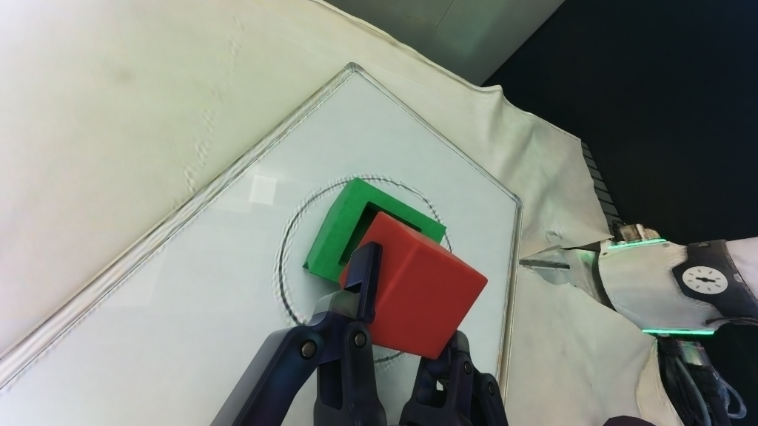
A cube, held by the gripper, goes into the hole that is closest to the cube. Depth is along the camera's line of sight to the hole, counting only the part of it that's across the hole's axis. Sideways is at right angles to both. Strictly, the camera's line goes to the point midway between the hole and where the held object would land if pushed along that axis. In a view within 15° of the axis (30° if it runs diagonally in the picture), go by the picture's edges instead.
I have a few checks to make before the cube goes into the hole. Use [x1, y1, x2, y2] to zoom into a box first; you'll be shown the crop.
[310, 150, 490, 330]
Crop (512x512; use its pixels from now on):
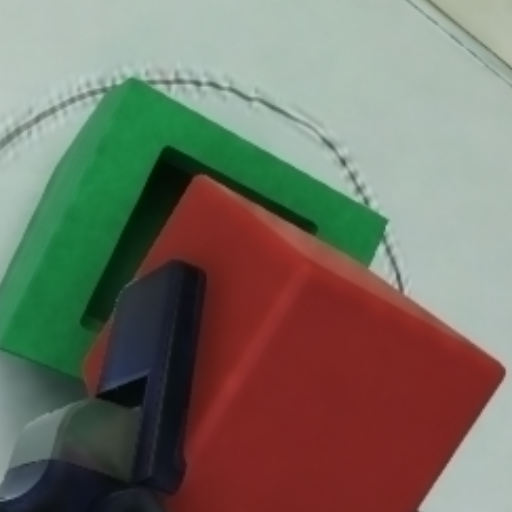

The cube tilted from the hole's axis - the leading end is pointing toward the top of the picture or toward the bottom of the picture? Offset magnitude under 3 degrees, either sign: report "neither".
up

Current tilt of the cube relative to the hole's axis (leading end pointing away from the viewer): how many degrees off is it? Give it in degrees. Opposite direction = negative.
-7.9

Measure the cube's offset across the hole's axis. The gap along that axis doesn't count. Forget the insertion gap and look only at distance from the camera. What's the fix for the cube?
Move it away from the camera.

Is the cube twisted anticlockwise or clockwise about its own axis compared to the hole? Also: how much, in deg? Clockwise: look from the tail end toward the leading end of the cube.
1.0 degrees clockwise

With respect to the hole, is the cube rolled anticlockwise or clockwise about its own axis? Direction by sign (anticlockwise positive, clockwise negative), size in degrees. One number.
-1.0
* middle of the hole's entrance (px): (206, 272)
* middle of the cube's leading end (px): (225, 310)
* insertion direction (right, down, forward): [-0.32, 0.00, 0.95]
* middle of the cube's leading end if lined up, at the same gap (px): (242, 287)
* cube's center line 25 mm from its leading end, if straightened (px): (271, 335)
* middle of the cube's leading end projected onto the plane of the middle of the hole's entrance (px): (190, 292)
